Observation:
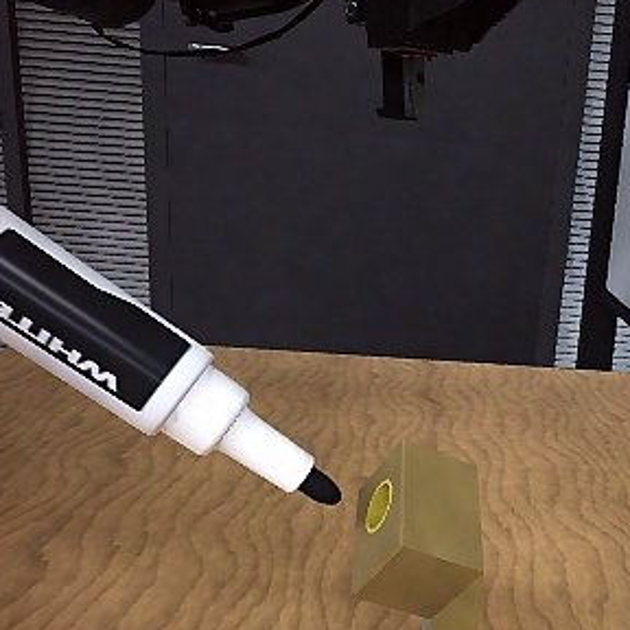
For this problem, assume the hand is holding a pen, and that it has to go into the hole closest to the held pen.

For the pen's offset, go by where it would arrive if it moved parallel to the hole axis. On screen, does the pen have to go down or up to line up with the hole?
Up
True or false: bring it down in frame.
False
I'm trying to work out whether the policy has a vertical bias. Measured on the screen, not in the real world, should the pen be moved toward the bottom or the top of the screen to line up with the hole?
Top
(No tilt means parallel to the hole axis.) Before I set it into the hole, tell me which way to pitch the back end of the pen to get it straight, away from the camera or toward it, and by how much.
Toward the camera by 5.1°
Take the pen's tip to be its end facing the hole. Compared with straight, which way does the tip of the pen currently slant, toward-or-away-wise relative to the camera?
Toward the camera
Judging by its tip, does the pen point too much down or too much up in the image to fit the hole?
down
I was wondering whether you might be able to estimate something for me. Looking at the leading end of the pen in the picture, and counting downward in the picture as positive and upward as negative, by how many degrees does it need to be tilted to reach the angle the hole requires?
-14.8°
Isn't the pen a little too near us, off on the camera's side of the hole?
Yes
